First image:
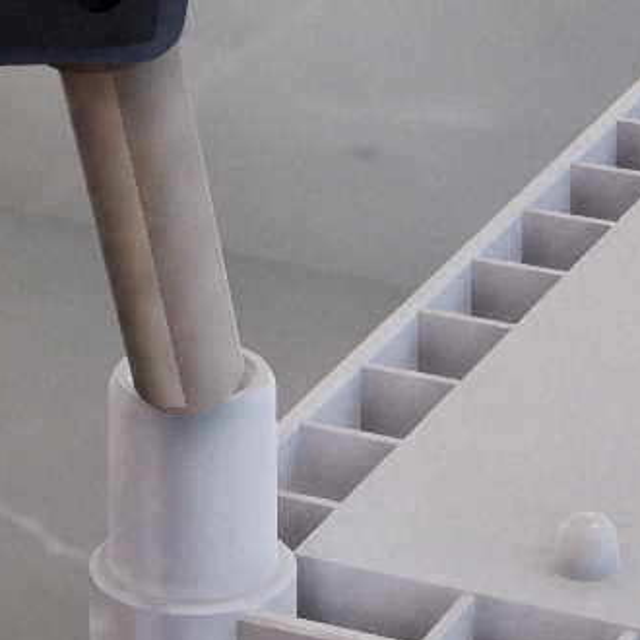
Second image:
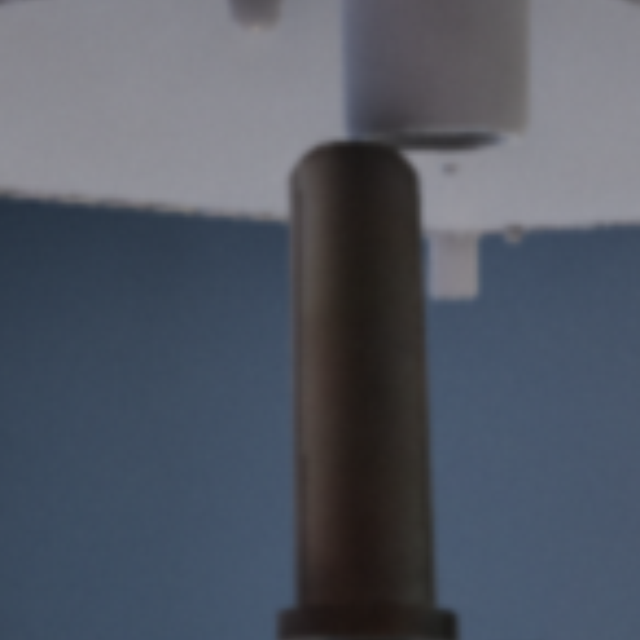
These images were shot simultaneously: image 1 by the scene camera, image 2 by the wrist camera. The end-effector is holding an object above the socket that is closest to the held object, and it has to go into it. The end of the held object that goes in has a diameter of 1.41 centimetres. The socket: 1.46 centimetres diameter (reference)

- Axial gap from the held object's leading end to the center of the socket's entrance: 2.1 mm
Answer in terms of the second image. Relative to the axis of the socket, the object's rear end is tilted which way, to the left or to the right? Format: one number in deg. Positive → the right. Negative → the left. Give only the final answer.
-1
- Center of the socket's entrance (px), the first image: [192, 372]
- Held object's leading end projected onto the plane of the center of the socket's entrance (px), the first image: [190, 408]
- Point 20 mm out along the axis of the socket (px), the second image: [439, 327]
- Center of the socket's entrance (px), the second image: [437, 141]
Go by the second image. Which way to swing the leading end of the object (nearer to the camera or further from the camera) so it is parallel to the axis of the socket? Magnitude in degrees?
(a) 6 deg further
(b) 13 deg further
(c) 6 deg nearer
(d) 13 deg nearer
d
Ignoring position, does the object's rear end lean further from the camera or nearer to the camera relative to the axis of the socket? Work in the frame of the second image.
Nearer
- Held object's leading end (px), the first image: [190, 392]
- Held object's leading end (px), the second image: [353, 156]
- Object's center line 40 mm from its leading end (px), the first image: [126, 100]
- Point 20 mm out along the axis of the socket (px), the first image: [192, 219]
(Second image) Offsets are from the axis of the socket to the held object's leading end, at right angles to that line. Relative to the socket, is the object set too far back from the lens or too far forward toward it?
Too far forward toward the lens, 5.3 mm.
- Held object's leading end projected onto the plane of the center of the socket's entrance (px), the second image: [353, 135]
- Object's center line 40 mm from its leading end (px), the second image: [351, 535]
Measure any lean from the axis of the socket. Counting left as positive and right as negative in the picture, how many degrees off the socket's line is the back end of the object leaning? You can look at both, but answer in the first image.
11°
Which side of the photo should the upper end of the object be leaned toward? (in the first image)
The right.
